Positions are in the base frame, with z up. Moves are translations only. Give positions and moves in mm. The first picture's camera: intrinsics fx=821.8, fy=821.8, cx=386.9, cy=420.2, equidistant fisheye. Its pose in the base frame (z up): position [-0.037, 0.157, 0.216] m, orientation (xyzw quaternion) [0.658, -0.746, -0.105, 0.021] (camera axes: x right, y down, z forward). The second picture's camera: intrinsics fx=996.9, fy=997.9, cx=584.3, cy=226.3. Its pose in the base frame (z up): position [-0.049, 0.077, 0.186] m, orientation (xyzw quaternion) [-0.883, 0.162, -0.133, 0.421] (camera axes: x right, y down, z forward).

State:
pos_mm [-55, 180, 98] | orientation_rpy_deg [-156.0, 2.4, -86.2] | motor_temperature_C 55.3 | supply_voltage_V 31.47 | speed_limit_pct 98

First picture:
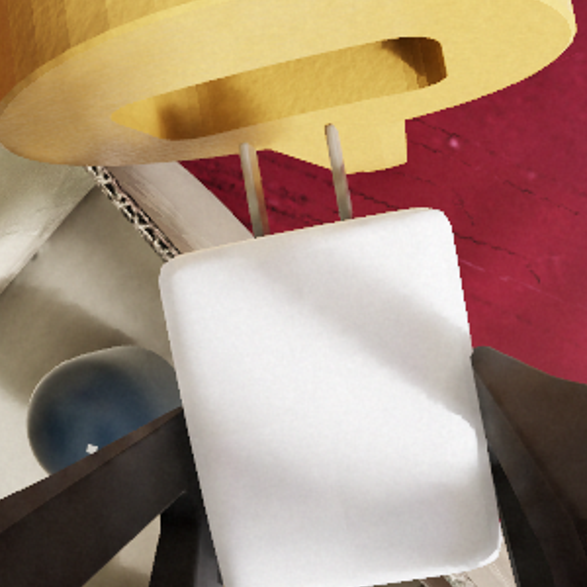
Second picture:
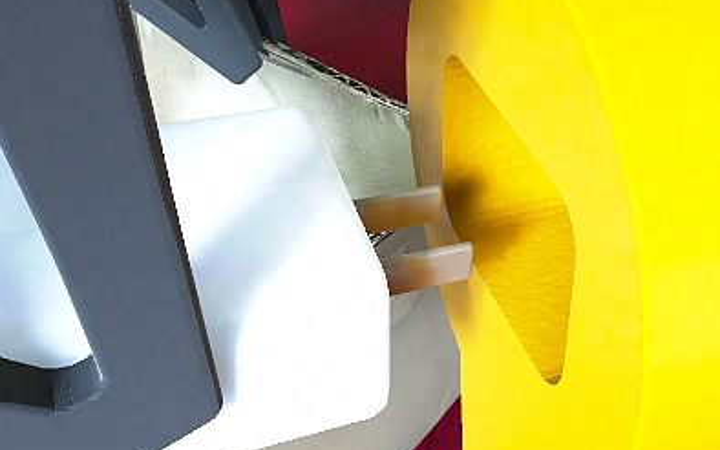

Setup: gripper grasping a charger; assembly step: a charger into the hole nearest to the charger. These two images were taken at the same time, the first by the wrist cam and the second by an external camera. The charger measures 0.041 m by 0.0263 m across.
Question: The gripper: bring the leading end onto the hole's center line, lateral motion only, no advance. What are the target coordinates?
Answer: [-55, 179, 100]
